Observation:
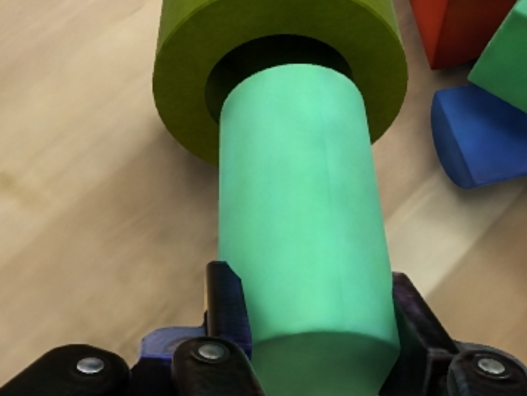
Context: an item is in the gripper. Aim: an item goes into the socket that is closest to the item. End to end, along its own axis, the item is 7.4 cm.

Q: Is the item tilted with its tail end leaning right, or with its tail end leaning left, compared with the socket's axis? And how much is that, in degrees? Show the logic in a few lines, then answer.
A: Leading end at x=291, y=114
50 mm back along its center line: x=304, y=275
If it were straight, that would be at x=300, y=271
The difference has a component of 3.5 px right
At about 4.64 px/mm, that's 3.5 / 4.64 = 0.8 mm
Its tail end leans asin(0.8 / 50) = 1° that way, so its leading end points left
Answer: 1° right
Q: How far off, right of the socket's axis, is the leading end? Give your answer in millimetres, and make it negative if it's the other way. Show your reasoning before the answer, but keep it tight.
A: Leading end at x=291, y=114, socket at x=278, y=93
Gap along the axis ≈ 8.7 mm
Pushed straight in, it lands at x=289, y=92
Its miss has a component of 11.3 px right
Scale that way ≈ 3.74 px/mm
Offset = 11.3 / 3.74 = 3.0 mm
Answer: +3.0
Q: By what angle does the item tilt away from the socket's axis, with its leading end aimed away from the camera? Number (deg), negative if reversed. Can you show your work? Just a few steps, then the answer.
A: Leading end at x=291, y=114
50 mm back along its center line: x=304, y=275
If it were straight, that would be at x=300, y=271
The difference has a component of 4.7 px away from the camera
At about 2.7 px/mm, that's 4.7 / 2.7 = 1.7 mm
Its tail end leans asin(1.7 / 50) = 2° that way, so its leading end points towards the camera
Answer: -2
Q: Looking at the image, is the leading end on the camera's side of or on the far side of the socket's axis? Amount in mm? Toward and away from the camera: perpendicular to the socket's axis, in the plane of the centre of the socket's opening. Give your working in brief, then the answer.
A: Leading end at x=291, y=114, socket at x=278, y=93
Gap along the axis ≈ 8.7 mm
Pushed straight in, it lands at x=289, y=92
Its miss has a component of 0.1 px towards the camera
Scale that way ≈ 2.83 px/mm
Offset = 0.1 / 2.83 = 0.0 mm
Answer: 0.0 mm
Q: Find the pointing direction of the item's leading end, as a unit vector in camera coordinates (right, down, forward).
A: [0.02, -0.76, 0.65]
